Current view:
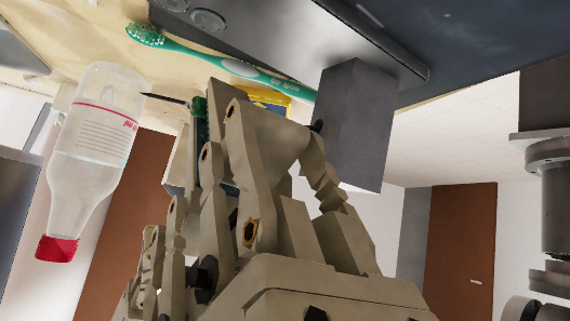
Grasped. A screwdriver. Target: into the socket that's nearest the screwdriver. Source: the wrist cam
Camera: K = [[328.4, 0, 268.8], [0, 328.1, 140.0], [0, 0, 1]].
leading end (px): (314, 133)
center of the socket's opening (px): (317, 126)
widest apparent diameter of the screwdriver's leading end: 15 px
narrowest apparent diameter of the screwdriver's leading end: 11 px
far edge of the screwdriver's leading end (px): (309, 131)
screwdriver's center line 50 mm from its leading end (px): (251, 118)
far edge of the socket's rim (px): (313, 124)
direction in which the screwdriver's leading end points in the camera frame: [0.76, 0.14, 0.63]
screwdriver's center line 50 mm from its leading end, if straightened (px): (245, 106)
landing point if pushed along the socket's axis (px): (317, 134)
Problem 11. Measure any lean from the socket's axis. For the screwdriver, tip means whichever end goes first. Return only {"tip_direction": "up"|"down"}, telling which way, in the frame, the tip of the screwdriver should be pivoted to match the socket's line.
{"tip_direction": "down"}
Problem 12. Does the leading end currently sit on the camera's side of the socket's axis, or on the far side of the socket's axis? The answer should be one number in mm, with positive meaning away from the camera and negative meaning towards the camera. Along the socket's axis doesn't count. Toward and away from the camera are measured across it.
-3.1
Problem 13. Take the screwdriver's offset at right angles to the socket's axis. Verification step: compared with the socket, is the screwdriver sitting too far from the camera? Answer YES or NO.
NO
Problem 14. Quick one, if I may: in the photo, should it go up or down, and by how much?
Up, 5.0 mm
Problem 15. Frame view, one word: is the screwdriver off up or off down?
down
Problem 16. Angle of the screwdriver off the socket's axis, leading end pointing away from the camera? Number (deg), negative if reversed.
13
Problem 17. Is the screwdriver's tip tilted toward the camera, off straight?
No.
